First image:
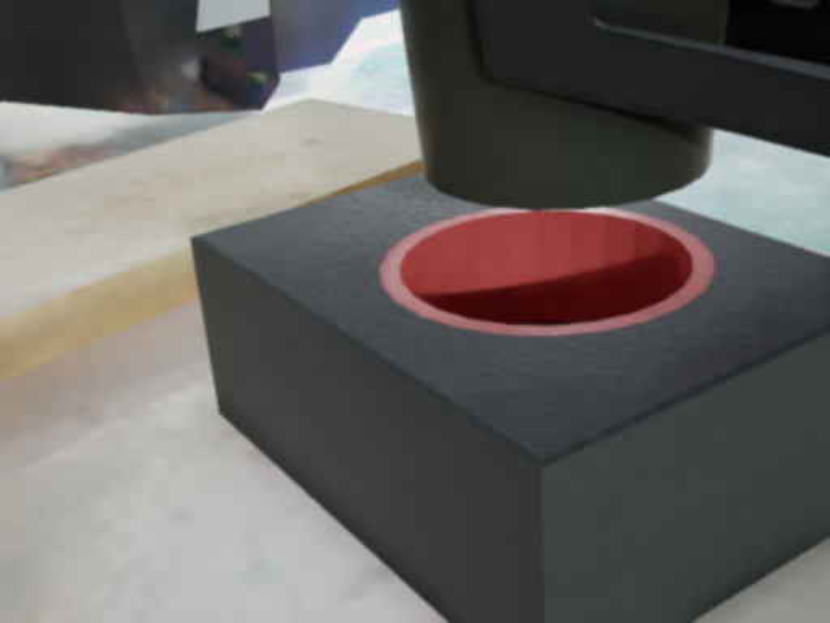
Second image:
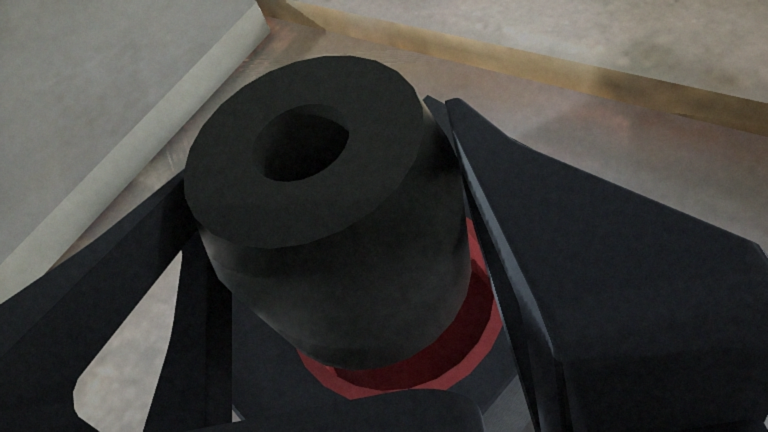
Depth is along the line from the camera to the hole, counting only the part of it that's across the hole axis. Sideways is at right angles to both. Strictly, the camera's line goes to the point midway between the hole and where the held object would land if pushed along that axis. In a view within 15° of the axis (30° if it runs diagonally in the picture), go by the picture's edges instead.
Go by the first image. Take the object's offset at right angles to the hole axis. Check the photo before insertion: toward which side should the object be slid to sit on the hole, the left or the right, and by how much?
The left, 4 mm
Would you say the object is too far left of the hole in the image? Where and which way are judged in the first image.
No
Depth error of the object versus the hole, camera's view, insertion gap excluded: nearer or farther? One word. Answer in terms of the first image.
nearer
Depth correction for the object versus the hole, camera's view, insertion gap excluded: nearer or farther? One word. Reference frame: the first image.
farther
